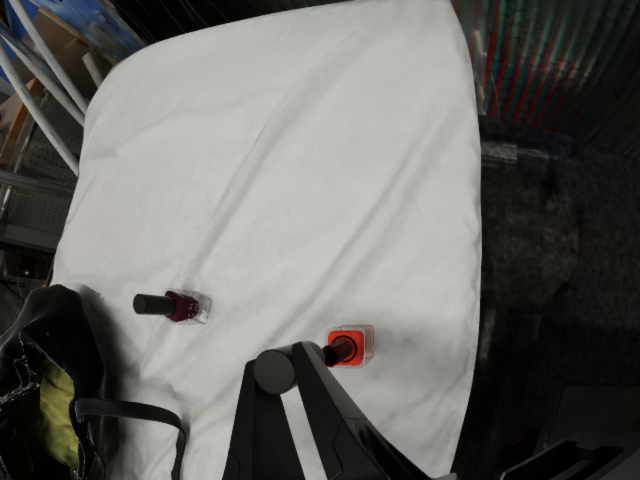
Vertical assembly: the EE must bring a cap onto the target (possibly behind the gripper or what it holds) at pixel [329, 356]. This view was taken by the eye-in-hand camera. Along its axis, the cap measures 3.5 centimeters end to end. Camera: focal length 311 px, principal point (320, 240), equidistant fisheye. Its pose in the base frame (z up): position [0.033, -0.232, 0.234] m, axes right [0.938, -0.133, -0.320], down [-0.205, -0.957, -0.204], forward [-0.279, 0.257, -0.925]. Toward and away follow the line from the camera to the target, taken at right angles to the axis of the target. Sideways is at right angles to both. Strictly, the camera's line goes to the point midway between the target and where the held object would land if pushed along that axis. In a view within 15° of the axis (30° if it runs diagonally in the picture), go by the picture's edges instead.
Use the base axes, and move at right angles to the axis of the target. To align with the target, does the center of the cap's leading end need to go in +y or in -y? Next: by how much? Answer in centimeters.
-y, 0.4 cm

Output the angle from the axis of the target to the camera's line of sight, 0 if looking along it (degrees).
19°

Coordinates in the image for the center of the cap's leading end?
(307, 358)

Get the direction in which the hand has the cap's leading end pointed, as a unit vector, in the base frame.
[-0.01, 0.00, -1.00]

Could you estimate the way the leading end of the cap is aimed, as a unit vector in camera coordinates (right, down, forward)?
[0.31, 0.21, 0.93]

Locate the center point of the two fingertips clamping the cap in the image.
(277, 355)

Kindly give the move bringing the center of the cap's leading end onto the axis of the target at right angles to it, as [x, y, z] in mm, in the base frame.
[-0.5, -3.9, 0.0]

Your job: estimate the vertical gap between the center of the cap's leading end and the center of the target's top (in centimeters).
3.3 cm

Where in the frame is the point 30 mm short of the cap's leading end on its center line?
(278, 370)

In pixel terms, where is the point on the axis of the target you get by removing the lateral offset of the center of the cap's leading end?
(307, 367)

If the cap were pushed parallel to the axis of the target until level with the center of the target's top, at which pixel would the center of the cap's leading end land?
(328, 349)

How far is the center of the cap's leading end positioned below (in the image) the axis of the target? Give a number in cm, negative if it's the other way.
-0.4
